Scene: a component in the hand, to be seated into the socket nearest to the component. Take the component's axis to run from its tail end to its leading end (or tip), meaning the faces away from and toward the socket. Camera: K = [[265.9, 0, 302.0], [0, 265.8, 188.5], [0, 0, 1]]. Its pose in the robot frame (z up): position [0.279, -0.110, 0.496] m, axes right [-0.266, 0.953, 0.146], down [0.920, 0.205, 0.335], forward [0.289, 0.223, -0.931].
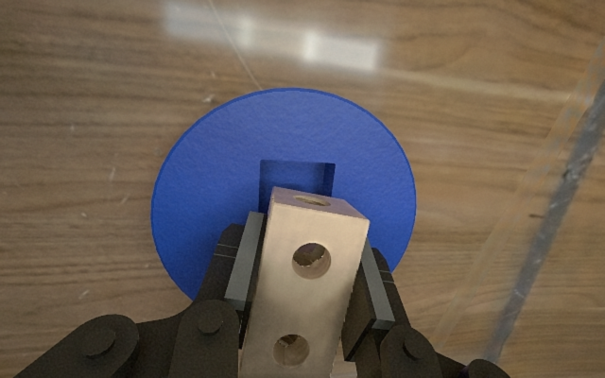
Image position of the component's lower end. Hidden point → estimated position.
(294, 263)
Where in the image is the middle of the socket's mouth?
(293, 228)
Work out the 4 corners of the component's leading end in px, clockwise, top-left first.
(273, 185), (344, 199), (313, 333), (245, 325)
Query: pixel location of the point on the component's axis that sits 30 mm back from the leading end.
(301, 307)
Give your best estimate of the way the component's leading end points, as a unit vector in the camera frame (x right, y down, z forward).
[-0.10, -0.17, 0.98]
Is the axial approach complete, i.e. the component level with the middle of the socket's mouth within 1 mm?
no
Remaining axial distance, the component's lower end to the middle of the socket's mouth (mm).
16.3 mm
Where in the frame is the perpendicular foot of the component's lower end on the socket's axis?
(297, 247)
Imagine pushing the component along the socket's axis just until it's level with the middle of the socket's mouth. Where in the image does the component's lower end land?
(290, 243)
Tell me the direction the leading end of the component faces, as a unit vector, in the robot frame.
[0.16, 0.09, -0.98]
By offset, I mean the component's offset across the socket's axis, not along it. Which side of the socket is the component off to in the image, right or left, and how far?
Left, 2.8 mm
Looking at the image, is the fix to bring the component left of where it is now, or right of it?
The fix is to bring it right.
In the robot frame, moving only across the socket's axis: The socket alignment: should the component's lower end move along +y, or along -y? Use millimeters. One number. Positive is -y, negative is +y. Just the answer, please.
0.6
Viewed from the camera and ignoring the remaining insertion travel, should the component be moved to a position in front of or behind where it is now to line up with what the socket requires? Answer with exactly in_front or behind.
in_front
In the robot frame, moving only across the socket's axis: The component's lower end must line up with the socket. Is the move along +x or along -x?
-x
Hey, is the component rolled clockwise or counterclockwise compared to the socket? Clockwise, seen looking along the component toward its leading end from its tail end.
clockwise
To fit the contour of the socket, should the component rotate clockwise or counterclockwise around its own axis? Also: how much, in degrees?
counterclockwise, 8.1°
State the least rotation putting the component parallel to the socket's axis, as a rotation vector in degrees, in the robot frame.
[-5, 9, 0]
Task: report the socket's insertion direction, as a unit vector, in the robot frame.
[0.00, 0.00, -1.00]
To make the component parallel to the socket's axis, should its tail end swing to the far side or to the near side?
far side
